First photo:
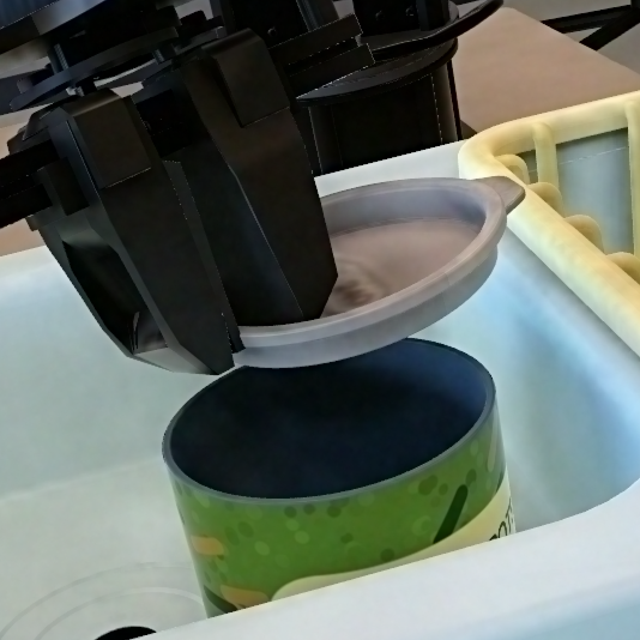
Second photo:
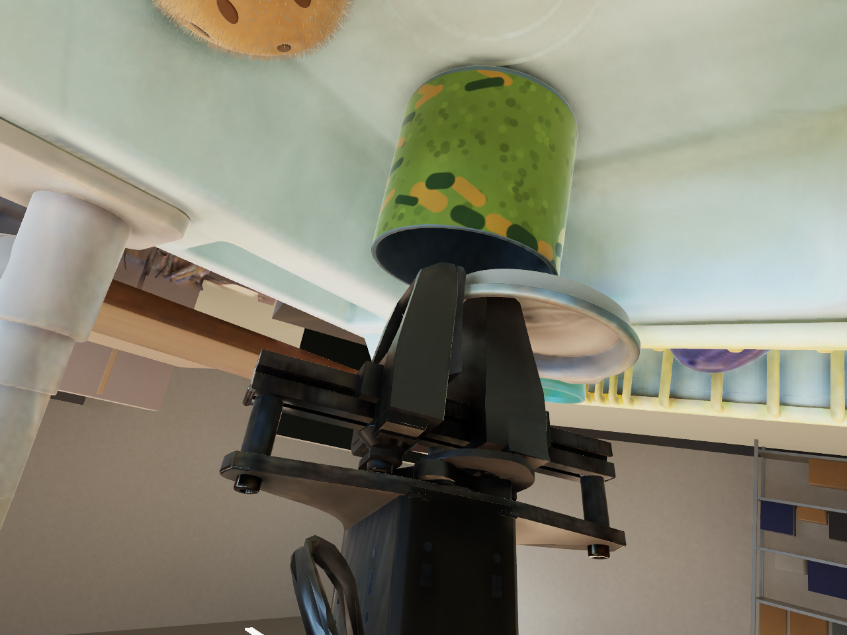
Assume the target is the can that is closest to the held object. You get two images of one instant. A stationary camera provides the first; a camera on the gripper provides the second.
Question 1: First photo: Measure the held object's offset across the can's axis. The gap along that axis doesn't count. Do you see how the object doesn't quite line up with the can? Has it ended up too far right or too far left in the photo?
It's ended up too far right.
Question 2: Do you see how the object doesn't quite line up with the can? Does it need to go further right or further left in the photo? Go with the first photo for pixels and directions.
It needs to go further left.
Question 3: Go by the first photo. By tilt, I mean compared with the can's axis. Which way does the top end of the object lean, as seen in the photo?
Left
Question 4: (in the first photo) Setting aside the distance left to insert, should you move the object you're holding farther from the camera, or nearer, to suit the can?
Nearer
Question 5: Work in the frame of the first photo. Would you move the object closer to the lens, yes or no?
Yes
